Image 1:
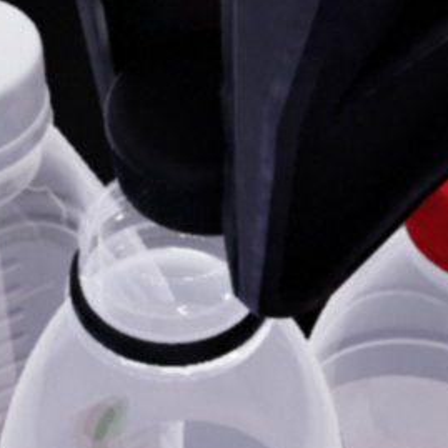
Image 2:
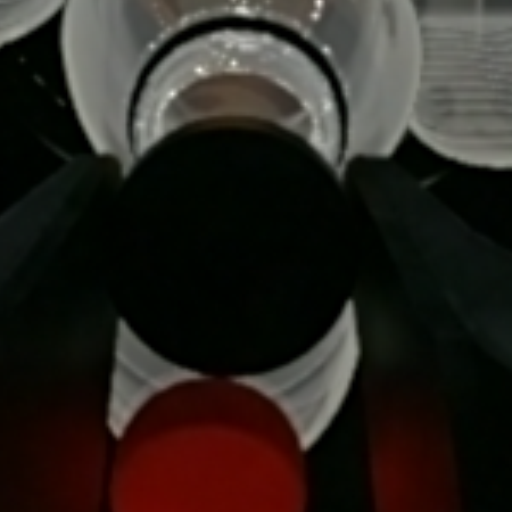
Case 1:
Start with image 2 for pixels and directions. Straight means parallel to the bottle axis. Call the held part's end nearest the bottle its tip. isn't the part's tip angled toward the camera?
no

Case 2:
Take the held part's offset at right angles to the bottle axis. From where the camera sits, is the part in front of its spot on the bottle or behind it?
behind
